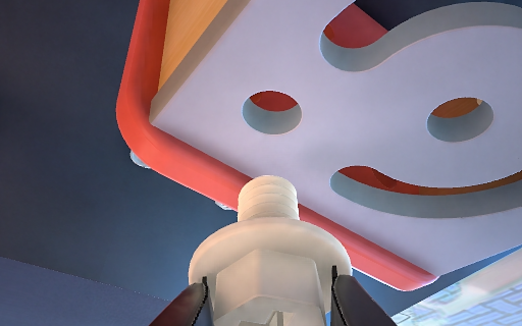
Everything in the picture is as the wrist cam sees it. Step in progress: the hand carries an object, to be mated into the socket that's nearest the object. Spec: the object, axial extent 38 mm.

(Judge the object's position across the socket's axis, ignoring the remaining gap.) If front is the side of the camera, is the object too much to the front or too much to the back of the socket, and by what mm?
Too much to the back, 8.5 mm.

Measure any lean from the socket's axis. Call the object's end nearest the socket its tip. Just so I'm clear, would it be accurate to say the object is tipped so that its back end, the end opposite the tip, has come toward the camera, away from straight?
Yes

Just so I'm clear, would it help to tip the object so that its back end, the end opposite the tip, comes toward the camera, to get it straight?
No

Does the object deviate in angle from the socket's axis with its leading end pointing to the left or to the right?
left

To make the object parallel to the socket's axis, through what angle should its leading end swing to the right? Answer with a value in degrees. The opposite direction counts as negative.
5

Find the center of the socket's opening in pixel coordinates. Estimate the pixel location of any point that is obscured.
(271, 114)

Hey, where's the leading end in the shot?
(269, 191)

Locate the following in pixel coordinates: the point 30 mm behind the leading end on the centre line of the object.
(272, 293)

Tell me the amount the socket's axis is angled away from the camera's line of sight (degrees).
44°

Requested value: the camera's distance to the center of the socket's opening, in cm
12.1 cm

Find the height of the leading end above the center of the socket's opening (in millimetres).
18.7 mm

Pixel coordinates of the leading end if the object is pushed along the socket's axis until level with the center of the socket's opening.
(274, 136)

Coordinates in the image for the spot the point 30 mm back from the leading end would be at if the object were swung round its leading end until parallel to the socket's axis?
(256, 308)
